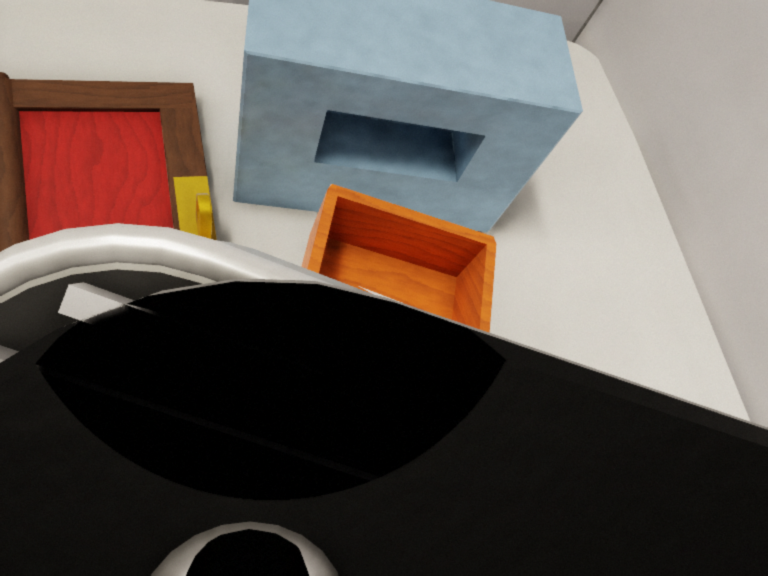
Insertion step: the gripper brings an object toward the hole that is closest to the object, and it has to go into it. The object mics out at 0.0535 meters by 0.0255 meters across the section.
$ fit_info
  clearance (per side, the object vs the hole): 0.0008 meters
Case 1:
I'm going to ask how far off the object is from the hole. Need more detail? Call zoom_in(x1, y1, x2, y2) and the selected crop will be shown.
zoom_in(230, 50, 580, 400)
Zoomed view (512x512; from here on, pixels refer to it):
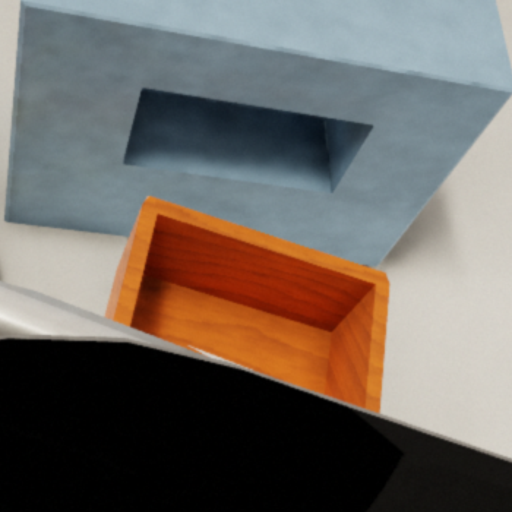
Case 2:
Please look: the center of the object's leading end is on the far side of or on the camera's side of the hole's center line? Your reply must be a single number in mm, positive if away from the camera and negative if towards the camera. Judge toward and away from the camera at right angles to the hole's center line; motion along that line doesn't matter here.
-6.1
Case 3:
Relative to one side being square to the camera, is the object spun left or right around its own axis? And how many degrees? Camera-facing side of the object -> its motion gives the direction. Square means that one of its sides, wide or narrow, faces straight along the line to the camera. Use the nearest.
13.8° right
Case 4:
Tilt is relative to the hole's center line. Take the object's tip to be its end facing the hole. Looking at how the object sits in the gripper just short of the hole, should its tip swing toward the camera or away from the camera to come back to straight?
Its tip should swing 3.5° toward the camera.
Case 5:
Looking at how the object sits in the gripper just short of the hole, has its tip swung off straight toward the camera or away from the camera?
Its tip has swung 3.5° away from the camera.
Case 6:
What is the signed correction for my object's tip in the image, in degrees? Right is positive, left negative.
-10.5°
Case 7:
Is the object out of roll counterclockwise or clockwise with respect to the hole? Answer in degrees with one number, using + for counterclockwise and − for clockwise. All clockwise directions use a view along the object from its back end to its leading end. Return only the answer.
-2.8
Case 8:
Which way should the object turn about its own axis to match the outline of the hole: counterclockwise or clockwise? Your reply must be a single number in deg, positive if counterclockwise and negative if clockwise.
2.8
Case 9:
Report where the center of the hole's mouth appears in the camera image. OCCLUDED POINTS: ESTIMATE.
(245, 145)
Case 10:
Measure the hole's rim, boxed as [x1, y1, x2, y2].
[122, 87, 374, 193]
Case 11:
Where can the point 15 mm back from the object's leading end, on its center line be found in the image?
(241, 323)
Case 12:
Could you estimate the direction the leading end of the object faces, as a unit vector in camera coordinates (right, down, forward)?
[0.15, -0.86, 0.48]
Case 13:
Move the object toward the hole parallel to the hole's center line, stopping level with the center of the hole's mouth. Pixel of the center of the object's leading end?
(244, 128)
